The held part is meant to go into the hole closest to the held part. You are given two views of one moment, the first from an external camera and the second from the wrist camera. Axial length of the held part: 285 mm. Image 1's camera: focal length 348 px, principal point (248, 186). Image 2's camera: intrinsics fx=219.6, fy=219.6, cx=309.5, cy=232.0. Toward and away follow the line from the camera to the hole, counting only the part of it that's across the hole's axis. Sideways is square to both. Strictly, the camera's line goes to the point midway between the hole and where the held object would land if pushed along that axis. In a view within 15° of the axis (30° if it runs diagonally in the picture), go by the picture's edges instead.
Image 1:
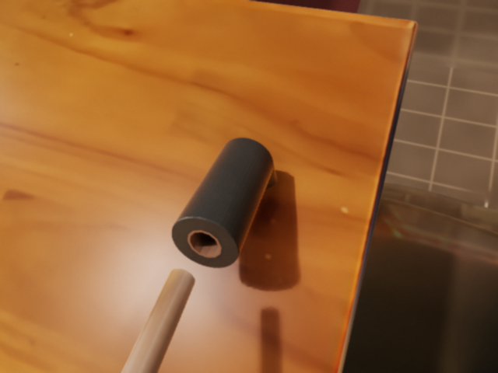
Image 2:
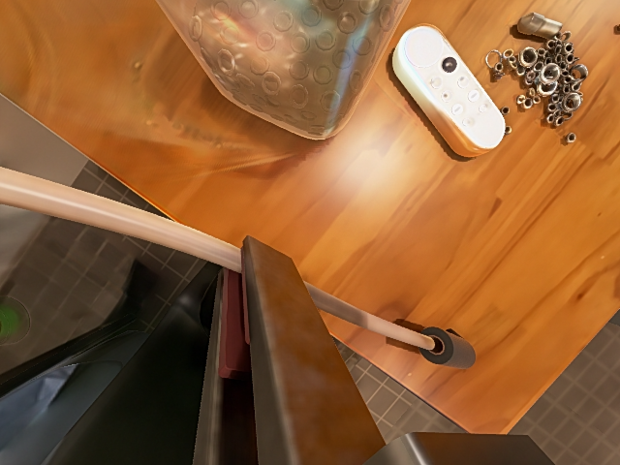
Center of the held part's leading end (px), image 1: (183, 275)
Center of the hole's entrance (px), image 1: (204, 244)
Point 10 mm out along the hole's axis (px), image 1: (193, 265)
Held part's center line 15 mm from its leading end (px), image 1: (163, 318)
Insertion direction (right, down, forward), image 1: [0.28, -0.61, 0.74]
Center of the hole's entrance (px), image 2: (434, 344)
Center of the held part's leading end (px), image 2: (428, 343)
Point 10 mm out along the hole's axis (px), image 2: (429, 343)
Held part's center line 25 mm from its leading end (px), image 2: (410, 337)
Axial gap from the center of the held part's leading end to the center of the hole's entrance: 16.0 mm
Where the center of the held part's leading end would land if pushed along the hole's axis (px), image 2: (437, 345)
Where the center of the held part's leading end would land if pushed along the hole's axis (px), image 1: (202, 240)

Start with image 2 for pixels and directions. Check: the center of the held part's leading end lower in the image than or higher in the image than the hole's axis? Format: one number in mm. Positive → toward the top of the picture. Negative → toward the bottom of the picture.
-0.2

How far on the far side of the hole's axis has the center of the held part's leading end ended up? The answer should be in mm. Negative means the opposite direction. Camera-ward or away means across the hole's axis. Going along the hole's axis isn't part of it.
-2.1

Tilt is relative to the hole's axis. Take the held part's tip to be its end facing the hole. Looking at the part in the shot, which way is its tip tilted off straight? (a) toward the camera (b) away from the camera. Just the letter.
a

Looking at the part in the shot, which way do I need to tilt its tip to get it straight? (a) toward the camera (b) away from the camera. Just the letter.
b

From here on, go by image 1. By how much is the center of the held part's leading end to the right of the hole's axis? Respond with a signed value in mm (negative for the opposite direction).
-1.4

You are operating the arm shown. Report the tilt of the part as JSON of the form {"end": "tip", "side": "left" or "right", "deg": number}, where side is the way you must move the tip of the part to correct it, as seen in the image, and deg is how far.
{"end": "tip", "side": "right", "deg": 3}

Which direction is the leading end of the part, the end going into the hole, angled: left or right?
left
